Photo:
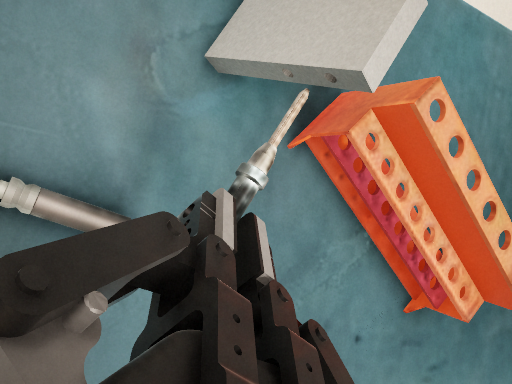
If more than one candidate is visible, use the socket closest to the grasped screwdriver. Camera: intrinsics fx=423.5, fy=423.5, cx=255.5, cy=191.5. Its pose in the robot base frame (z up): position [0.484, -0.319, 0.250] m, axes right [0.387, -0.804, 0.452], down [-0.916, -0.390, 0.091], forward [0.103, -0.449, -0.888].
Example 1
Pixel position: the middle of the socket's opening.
(330, 77)

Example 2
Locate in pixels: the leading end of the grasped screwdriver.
(307, 89)

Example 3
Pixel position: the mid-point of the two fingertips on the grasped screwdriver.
(225, 228)

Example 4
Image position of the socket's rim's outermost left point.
(324, 73)

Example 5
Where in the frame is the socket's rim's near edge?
(332, 74)

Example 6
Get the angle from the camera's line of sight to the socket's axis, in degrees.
62

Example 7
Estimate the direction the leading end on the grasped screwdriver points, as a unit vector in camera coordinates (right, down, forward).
[0.51, -0.81, 0.30]

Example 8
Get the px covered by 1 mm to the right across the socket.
2.2

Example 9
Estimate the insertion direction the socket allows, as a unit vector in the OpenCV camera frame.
[0.53, -0.83, 0.18]

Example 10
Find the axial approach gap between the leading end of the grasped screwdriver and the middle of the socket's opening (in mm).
9

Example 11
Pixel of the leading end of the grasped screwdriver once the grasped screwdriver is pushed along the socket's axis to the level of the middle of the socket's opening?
(317, 74)

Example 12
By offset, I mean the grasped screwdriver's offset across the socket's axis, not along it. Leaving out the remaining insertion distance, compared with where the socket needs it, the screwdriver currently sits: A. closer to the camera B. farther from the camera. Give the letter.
B

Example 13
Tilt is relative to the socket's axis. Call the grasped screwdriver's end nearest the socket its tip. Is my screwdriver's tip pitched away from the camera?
Yes.

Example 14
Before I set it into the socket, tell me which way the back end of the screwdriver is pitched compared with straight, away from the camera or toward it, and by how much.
Toward the camera by 7°

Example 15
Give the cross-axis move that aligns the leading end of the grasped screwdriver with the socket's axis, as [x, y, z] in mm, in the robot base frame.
[-0.7, -3.9, 5.8]

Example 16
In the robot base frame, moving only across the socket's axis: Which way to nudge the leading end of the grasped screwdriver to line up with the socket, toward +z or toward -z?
+z

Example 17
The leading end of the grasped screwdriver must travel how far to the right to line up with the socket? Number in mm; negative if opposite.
6

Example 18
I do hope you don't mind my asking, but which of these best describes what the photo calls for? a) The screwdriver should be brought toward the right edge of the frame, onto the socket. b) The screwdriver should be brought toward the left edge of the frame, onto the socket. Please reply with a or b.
a

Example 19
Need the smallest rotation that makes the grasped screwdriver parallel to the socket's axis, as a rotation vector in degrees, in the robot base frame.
[-1, -6, 2]

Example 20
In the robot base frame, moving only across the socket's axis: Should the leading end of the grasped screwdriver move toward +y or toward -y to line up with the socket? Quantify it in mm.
4 mm -y

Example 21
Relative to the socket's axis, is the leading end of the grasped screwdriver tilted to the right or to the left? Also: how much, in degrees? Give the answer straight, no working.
0 degrees
